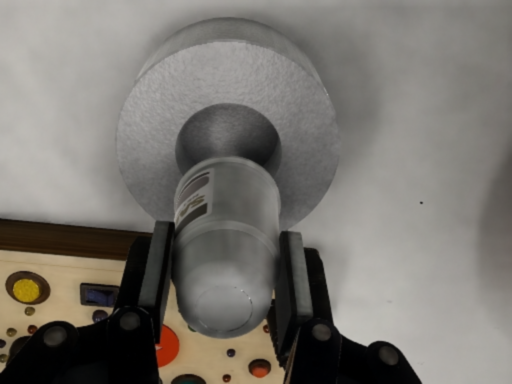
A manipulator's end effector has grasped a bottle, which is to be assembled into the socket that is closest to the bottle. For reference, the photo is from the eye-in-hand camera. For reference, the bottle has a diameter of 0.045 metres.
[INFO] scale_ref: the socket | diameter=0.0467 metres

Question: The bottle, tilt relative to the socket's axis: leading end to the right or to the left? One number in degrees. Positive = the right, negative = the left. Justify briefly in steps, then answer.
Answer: Leading end at x=227, y=204
50 mm back along its center line: x=227, y=271
If it were straight, that would be at x=225, y=281
The difference has a component of 1.4 px to the right
At about 2.97 px/mm, that's 1.4 / 2.97 = 0.5 mm
Its tail end leans asin(0.5 / 50) = 1° that way, so its leading end points to the left
So: -1

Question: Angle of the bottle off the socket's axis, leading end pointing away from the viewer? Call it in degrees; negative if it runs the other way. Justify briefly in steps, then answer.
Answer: Leading end at x=227, y=204
50 mm back along its center line: x=227, y=271
If it were straight, that would be at x=225, y=281
The difference has a component of 9.7 px toward the viewer
At about 2.32 px/mm, that's 9.7 / 2.32 = 4.2 mm
Its tail end leans asin(4.2 / 50) = 5° that way, so its leading end points away from the viewer
So: 5

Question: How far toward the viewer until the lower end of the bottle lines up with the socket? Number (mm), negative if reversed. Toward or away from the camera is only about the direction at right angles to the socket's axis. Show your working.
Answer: Leading end at x=227, y=204, socket at x=228, y=153
Gap along the axis ≈ 16.0 mm
Pushed straight in, it lands at x=228, y=186
Its miss has a component of 32.0 px away from the viewer
Scale that way ≈ 1.99 px/mm
Offset = 32.0 / 1.99 = 16.1 mm
So: 16.1

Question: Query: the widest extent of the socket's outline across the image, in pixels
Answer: 107 px

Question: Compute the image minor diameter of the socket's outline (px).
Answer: 96 px

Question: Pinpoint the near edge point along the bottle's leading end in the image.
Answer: x=229, y=154

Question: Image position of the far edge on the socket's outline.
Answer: x=227, y=199

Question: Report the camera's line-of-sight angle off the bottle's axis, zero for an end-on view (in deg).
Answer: 27 degrees

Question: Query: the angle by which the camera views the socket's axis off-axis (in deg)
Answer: 26 degrees

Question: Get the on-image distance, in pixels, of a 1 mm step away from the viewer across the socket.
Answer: 2.1
